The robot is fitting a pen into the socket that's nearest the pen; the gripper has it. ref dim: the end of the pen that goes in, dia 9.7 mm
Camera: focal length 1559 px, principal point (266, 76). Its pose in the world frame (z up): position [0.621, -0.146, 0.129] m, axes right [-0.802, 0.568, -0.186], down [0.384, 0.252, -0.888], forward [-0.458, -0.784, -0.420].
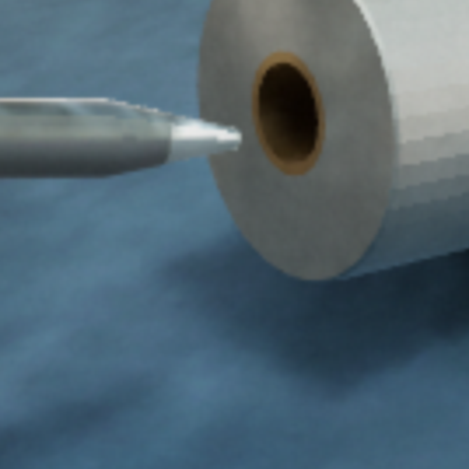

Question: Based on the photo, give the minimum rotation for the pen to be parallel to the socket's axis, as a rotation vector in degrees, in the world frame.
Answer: [1, 9, -2]

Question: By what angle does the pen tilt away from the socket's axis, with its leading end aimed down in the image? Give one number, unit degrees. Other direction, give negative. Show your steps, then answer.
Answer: Leading end at (234, 138)
20 mm back along its center line: (105, 138)
If it were straight, that would be at (100, 161)
The difference has a component of 21.9 px up in the image
At about 8.09 px/mm, that's 21.9 / 8.09 = 2.7 mm
Its back end leans asin(2.7 / 20) = 8° that way, so its leading end points down in the image
Final answer: 8

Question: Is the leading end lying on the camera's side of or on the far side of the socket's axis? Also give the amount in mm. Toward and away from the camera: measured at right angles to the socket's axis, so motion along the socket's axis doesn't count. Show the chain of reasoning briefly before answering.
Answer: Leading end at (234, 138), socket at (287, 113)
Gap along the axis ≈ 8.9 mm
Pushed straight in, it lands at (289, 129)
Its miss has a component of 0.0 px towards the camera
Scale that way ≈ 4.2 px/mm
Offset = 0.0 / 4.2 = 0.0 mm
Final answer: 0.0 mm

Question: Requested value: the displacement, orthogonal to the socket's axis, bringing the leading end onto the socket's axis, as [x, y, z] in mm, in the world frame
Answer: [-0.6, -0.8, 1.9]
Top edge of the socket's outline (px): (278, 62)
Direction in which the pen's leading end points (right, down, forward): [0.78, 0.03, 0.62]
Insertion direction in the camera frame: [0.82, -0.12, 0.56]
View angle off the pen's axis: 53°
